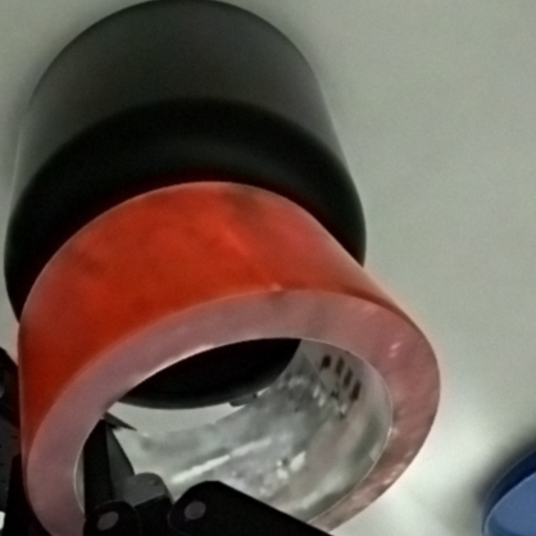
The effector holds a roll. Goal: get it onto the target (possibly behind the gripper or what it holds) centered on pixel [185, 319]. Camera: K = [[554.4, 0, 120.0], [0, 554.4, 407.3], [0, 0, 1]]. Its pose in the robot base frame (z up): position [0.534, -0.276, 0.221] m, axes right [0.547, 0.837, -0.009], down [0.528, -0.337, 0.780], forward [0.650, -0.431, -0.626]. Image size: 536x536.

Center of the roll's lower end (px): [184, 344]
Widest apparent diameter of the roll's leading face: 339 px
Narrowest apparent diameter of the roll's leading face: 259 px
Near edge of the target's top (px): [175, 203]
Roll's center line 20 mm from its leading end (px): [202, 387]
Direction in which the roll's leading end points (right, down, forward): [-0.16, -0.69, 0.71]
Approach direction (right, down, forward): [0.01, -0.78, 0.63]
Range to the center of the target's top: 18.0 cm
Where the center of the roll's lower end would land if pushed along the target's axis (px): [181, 316]
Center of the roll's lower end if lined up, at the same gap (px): [188, 347]

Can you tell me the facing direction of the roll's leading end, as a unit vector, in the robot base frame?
[0.01, -0.21, -0.98]

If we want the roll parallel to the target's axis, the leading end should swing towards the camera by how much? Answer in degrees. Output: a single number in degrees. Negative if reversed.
6

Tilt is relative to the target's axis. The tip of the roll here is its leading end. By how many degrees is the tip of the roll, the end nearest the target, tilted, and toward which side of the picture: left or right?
11° to the left

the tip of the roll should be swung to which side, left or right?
right

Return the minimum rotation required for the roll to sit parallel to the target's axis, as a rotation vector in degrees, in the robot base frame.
[12, 0, 0]

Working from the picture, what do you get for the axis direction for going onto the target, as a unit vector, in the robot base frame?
[0.00, 0.00, -1.00]

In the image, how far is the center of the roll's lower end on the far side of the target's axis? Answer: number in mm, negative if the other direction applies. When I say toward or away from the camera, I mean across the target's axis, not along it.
-1.6

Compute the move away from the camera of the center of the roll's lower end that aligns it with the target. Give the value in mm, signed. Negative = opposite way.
1.6

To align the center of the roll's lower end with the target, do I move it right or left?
Right

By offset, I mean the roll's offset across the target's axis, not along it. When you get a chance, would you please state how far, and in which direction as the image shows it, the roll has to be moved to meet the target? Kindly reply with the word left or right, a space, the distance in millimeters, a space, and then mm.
right 1.1 mm
